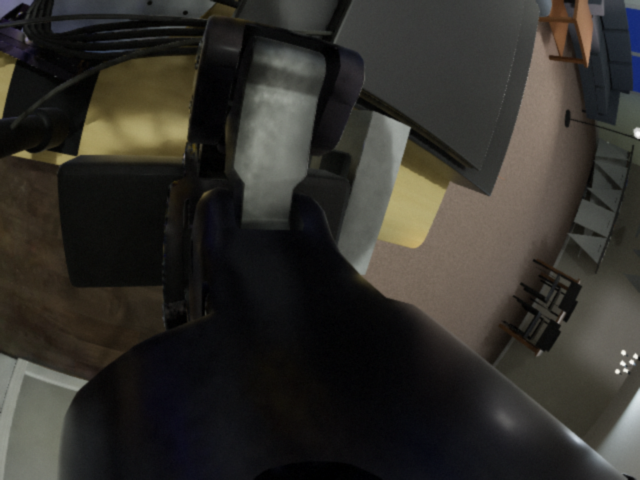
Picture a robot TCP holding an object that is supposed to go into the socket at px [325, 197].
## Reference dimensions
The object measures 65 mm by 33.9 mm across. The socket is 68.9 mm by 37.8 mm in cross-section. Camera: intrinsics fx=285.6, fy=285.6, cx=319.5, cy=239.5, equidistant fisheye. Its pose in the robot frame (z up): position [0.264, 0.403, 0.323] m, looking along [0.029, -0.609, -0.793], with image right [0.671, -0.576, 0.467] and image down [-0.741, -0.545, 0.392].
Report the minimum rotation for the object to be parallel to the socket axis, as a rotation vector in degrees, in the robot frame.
[0, 0, -4]
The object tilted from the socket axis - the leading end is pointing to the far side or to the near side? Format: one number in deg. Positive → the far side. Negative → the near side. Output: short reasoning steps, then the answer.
If it were straight, the object would be seen about 57° from end-on
It's seen about 57° from end-on
Its rear end leans 57 - 57 = 0°
Answer: 0
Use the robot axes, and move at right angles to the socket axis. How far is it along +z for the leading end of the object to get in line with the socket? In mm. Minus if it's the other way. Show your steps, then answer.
Move toward the bottom of the picture ≈ -16.7 mm, along [-0.81, -0.53, 0.24]
Move to the far side ≈ 14.6 mm, along [-0.20, -0.13, -0.97]
z: -16.7 × 0.24 + 14.6 × -0.97 = -18.2 mm
Answer: -18.2
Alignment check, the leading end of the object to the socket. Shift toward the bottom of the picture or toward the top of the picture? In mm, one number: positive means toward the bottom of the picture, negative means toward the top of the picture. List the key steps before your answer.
Leading end at (330, 222), socket at (325, 197)
Gap along the axis ≈ 2.7 mm
Pushed straight in, it lands at (333, 222)
Its miss has a component of 24.2 px toward the bottom of the picture
Scale that way ≈ 1.45 px/mm
Offset = 24.2 / 1.45 = 16.7 mm
Answer: -16.7
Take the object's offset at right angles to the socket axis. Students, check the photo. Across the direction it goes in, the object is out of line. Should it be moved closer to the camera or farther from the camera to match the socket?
Farther
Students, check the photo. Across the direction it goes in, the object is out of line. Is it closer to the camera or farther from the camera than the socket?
Closer
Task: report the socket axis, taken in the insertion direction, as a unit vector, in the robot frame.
[0.55, -0.84, 0.00]
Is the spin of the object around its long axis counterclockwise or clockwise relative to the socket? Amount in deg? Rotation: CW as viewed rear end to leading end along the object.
0°
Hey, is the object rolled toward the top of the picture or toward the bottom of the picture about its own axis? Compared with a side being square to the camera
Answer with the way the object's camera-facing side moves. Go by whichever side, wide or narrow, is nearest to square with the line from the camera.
down
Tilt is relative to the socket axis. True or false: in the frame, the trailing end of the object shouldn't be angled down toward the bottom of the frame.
True
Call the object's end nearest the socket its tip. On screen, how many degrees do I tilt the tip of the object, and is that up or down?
3°, down
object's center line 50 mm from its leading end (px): (257, 220)
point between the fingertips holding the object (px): (205, 220)
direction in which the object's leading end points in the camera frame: [0.86, -0.01, 0.51]
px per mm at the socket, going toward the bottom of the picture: 1.4
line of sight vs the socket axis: 58°
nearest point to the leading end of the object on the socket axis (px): (322, 196)
